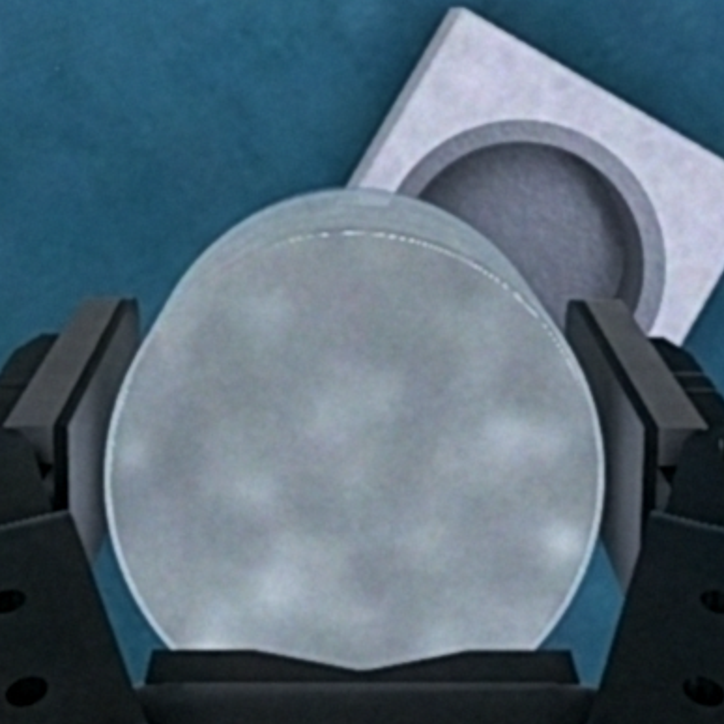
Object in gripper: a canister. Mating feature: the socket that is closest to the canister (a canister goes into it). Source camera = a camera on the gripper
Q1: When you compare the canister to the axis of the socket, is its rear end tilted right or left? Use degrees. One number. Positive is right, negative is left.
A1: 1
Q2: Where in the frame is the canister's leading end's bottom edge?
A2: [351, 582]
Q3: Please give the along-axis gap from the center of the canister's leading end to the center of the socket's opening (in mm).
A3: 97.4
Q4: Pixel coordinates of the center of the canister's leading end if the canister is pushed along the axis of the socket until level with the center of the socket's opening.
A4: [353, 237]
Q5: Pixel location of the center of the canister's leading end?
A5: [351, 383]
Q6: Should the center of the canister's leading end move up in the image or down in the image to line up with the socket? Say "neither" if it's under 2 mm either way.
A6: down
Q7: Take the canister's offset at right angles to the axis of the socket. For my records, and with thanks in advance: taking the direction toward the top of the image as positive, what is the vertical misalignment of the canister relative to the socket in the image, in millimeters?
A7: +6.4 mm
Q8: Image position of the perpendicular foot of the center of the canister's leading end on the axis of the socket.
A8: [626, 429]
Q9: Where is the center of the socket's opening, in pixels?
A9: [520, 265]
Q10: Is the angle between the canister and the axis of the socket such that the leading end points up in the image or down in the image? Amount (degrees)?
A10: 0 degrees
